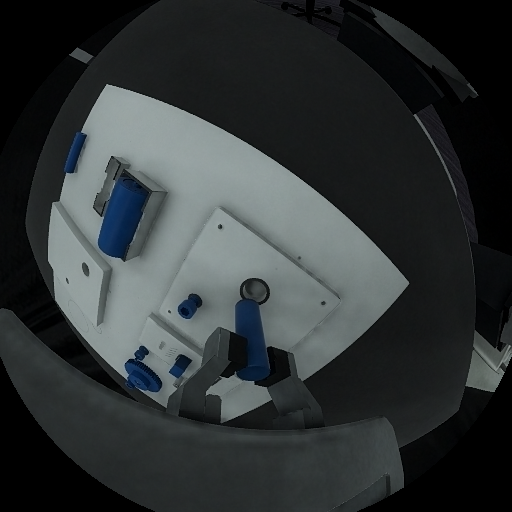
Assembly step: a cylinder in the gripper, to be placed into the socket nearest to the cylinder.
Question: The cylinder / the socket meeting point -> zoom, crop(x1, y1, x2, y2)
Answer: crop(170, 270, 310, 410)
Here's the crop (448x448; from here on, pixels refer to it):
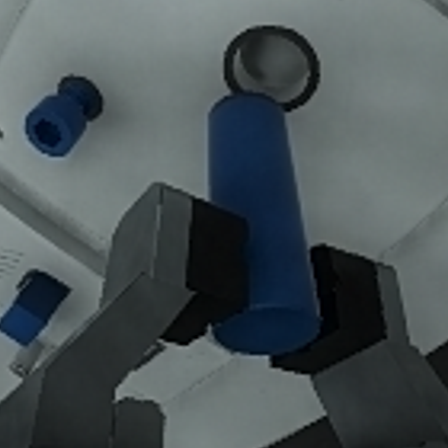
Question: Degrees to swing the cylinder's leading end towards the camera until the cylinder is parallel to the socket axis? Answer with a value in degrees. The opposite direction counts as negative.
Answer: -6
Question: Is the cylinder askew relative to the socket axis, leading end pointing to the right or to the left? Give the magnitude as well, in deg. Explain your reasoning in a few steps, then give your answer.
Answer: Leading end at [246, 119]
30 mm back along its center line: [255, 233]
If it were straight, that would be at [213, 210]
The difference has a component of 47.7 px to the right
At about 6.06 px/mm, that's 47.7 / 6.06 = 7.9 mm
Its back end leans asin(7.9 / 30) = 15° that way, so its leading end points to the left
So: 15° left
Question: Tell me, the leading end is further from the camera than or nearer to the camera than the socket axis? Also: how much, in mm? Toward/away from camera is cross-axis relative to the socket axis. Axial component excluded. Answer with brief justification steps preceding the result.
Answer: Leading end at [246, 119], socket at [270, 70]
Gap along the axis ≈ 14.1 mm
Pushed straight in, it lands at [257, 88]
Its miss has a component of 21.3 px further from the camera
Scale that way ≈ 3.91 px/mm
Offset = 21.3 / 3.91 = 5.4 mm
So: 5.4 mm further
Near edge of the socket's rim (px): [282, 37]
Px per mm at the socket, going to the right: 4.5
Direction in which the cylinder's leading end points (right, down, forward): [-0.09, -0.43, 0.90]
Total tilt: 16°
